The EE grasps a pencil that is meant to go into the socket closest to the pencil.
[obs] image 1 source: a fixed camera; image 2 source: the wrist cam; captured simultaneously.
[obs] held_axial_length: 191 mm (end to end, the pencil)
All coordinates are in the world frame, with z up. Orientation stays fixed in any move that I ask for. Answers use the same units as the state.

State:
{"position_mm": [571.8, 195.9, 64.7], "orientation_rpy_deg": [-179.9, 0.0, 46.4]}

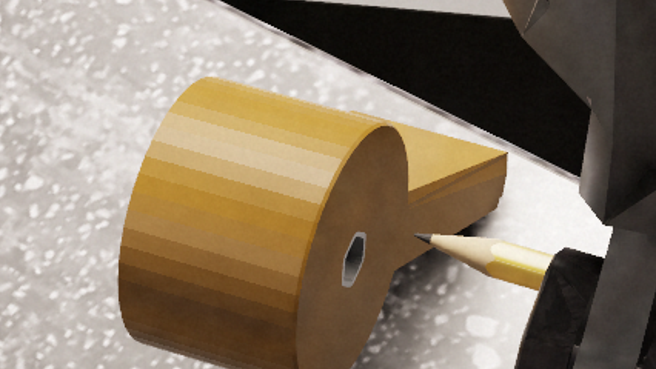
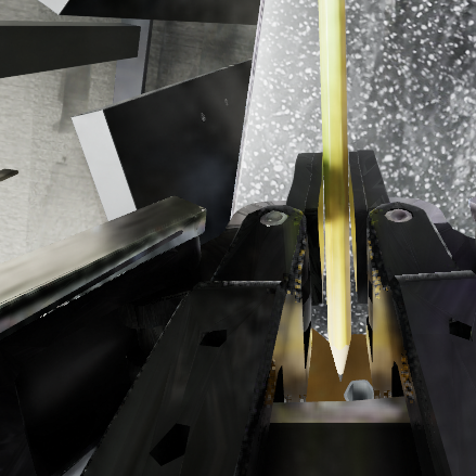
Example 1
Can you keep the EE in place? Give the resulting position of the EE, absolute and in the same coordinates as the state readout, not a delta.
[571.8, 195.9, 64.7]
